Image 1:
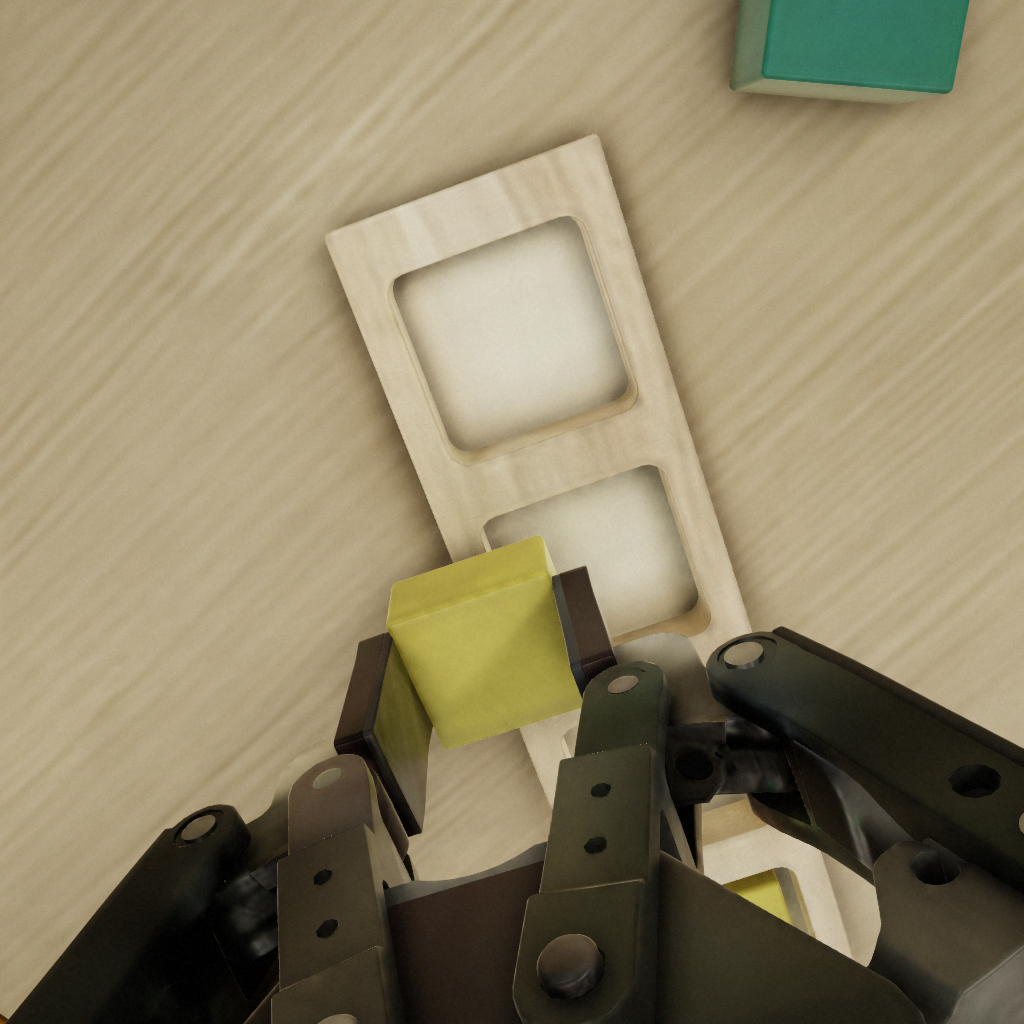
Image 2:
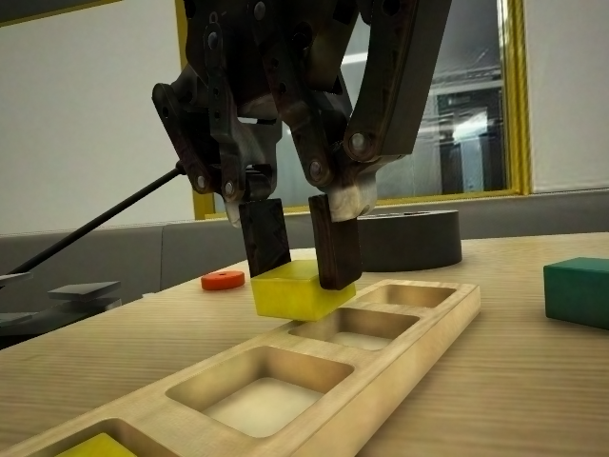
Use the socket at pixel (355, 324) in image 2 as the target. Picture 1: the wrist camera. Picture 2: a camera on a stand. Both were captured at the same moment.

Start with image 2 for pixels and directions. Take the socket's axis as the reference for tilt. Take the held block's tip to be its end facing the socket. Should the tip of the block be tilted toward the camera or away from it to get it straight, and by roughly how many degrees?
Toward the camera, 4°
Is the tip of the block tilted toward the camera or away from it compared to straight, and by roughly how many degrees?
Away from the camera, 4°
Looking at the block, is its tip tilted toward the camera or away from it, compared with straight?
away
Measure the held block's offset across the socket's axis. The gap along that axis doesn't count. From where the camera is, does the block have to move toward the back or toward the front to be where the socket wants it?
front
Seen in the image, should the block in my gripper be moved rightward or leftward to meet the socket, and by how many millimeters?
Rightward, 18.6 mm
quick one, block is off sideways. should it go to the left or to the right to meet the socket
to the right
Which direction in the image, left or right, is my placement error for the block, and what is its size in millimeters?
Left, 18.6 mm
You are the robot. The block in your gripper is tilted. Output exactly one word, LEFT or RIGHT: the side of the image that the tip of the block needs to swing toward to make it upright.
LEFT
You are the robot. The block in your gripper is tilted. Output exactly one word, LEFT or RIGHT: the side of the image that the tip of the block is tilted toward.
RIGHT
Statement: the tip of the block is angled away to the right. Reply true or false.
true
